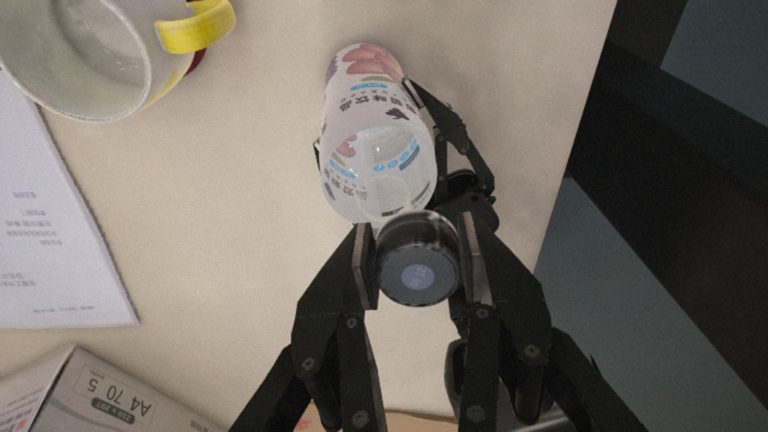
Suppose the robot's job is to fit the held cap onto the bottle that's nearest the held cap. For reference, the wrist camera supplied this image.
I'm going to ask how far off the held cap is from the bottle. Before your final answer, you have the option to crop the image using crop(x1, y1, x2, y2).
crop(270, 80, 530, 340)
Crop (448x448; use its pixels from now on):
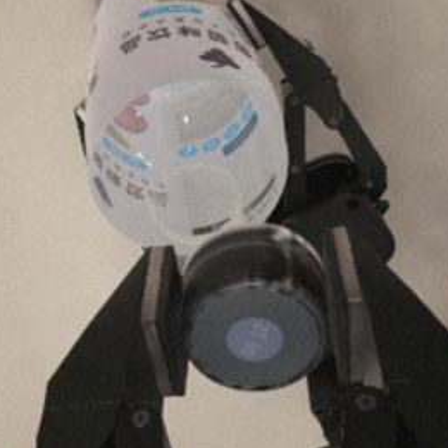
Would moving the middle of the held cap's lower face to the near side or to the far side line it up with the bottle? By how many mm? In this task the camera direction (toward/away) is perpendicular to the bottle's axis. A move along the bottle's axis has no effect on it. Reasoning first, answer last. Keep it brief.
Leading end at (253, 281), bottle at (202, 243)
Gap along the axis ≈ 34.9 mm
Pushed straight on, it lands at (232, 193)
Its miss has a component of 43.4 px to the near side
Scale that way ≈ 2.94 px/mm
Offset = 43.4 / 2.94 = 14.8 mm
Final answer: 14.8 mm to the far side
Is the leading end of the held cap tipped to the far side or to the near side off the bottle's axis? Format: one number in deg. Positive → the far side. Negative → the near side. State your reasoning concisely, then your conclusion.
If it were straight, the held cap would be seen about 43° from end-on
It's seen about 35° from end-on
Its tail end leans 43 - 35 = 8° to the near side, so its leading end points to the far side
Final answer: 8
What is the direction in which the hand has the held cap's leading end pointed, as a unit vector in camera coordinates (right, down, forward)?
[0.05, -0.53, 0.85]
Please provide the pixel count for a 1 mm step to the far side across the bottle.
2.8
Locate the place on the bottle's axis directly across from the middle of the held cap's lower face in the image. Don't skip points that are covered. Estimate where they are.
(218, 335)
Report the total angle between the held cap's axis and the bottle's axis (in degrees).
11
